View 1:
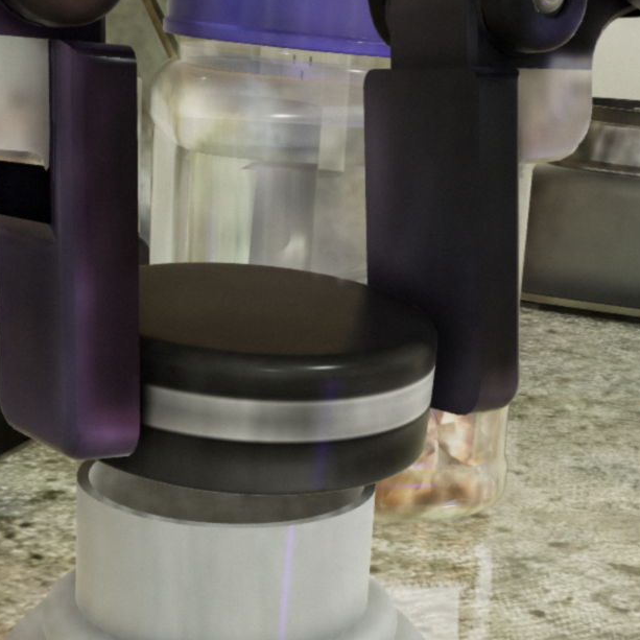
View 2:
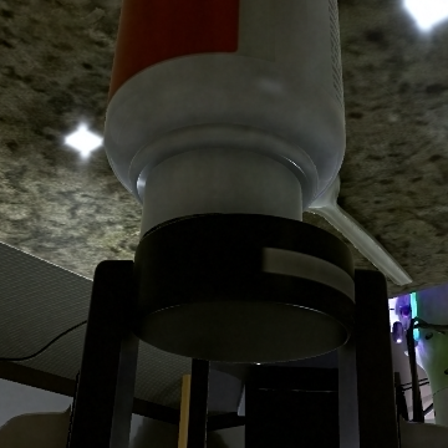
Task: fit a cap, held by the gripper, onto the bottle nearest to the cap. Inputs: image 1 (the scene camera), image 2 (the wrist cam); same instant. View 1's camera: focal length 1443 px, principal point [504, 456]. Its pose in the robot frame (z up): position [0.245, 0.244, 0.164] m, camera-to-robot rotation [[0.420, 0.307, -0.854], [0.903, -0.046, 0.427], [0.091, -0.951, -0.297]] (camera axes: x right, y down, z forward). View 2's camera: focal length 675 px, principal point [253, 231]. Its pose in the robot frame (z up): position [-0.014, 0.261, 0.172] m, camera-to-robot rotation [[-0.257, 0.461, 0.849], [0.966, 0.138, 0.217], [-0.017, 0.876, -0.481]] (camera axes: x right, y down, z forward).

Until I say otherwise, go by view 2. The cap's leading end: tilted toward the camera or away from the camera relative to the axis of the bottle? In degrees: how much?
toward, 3 degrees
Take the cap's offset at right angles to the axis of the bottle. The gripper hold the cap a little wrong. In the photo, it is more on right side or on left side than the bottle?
Right side
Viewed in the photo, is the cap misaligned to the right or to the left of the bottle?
Right
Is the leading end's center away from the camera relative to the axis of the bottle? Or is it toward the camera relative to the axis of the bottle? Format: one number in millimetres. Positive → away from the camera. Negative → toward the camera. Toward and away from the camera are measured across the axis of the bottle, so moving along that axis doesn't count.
-4.7
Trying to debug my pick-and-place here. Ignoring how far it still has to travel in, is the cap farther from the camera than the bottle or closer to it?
Closer
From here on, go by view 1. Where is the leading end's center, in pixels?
[247, 429]
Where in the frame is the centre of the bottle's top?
[228, 475]
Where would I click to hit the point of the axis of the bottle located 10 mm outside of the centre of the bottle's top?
[232, 386]
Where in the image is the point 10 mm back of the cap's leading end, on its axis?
[252, 343]
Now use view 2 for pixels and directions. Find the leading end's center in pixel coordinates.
[244, 260]
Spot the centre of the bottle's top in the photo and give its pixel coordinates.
[221, 254]
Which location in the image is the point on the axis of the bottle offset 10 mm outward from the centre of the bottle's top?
[218, 302]
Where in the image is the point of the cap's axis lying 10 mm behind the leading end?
[242, 312]
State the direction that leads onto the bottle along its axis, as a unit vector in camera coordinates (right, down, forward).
[0.02, -0.88, 0.48]
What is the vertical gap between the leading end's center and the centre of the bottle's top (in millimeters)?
3.5 mm
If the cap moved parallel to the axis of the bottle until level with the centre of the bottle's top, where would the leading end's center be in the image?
[244, 244]
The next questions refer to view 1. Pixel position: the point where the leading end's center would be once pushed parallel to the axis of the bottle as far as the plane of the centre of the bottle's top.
[245, 458]
